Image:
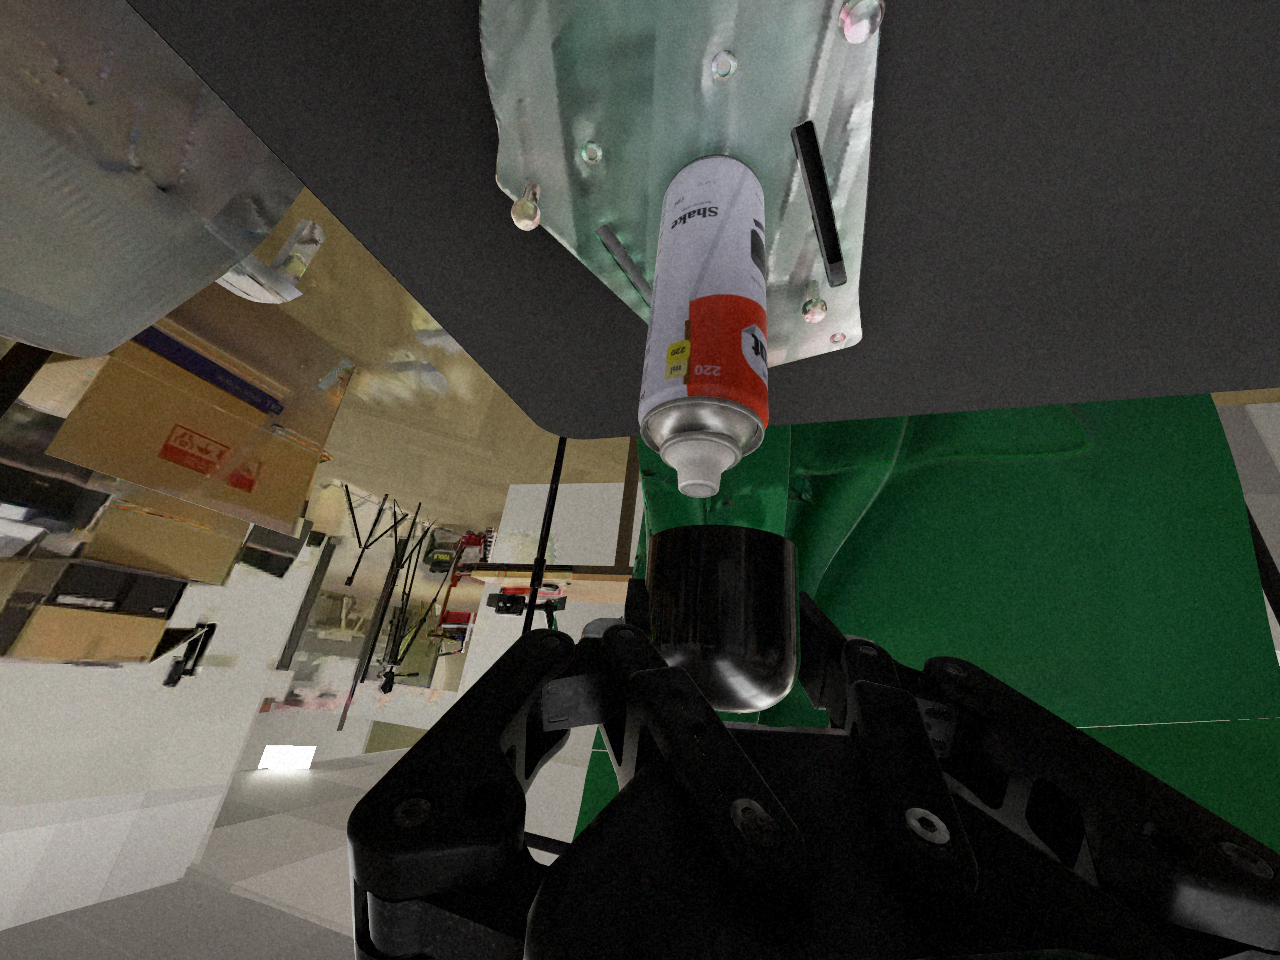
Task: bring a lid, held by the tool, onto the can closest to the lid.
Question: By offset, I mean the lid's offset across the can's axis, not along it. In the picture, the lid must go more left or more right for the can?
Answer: More left
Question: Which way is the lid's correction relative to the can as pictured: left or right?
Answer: Left
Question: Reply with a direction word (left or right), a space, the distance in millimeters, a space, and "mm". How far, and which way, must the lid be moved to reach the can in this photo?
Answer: left 9.1 mm
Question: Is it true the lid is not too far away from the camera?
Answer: No
